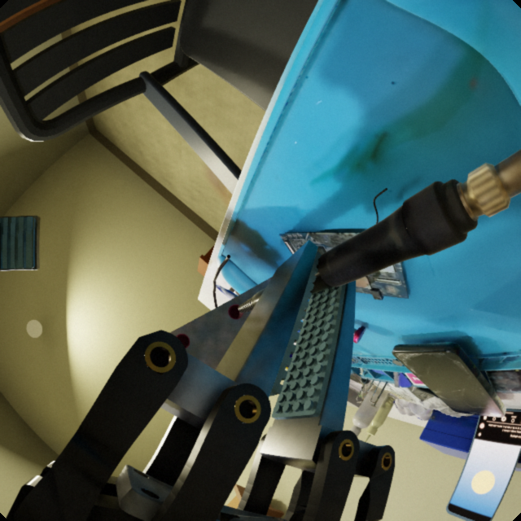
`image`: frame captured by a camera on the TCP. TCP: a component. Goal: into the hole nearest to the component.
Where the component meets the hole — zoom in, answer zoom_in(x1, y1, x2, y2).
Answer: zoom_in(190, 260, 290, 360)
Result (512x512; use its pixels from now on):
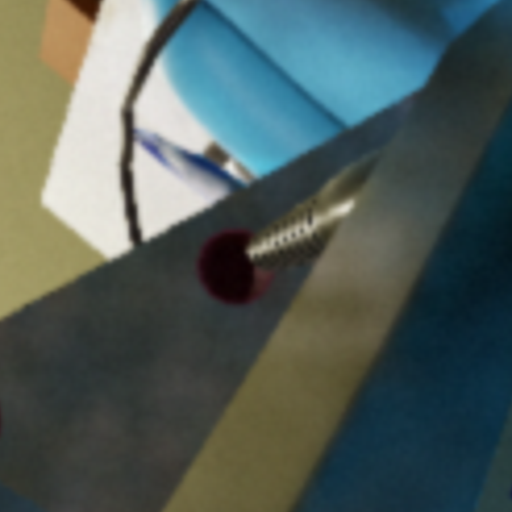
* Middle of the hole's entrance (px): (235, 266)
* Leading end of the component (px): (265, 252)
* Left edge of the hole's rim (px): (200, 265)
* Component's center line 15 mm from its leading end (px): (298, 238)
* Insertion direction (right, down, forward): [-0.27, 0.27, 0.92]
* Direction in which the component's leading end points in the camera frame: [-0.38, 0.31, 0.87]
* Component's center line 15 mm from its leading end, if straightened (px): (285, 243)
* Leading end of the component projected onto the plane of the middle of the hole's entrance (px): (243, 262)
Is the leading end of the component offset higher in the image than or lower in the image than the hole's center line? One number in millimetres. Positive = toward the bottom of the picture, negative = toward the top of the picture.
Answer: -0.8
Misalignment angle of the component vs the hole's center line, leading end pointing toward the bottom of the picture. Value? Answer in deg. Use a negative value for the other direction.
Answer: 3
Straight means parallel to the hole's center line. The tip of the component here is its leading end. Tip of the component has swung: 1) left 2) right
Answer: 1
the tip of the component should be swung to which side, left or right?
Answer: right
